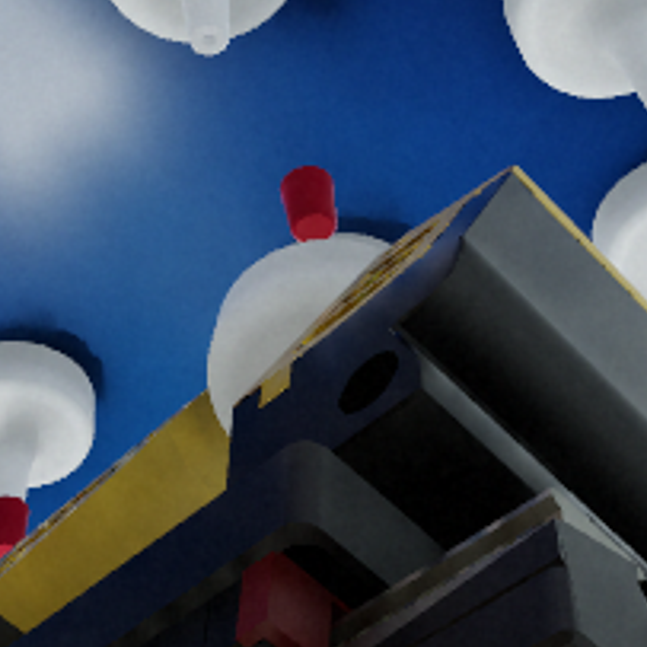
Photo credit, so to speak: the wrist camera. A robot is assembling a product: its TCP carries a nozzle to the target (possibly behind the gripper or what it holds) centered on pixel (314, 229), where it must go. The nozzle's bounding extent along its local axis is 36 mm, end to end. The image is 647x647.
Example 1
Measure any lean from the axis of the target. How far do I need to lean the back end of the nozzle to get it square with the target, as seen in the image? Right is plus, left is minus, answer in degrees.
10°

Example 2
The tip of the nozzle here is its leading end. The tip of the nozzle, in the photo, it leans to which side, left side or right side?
right

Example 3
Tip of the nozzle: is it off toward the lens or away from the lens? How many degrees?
Away from the lens, 12°

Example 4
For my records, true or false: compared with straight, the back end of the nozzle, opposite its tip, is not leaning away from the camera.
True

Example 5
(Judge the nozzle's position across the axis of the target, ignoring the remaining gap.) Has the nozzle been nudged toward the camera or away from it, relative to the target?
Toward it
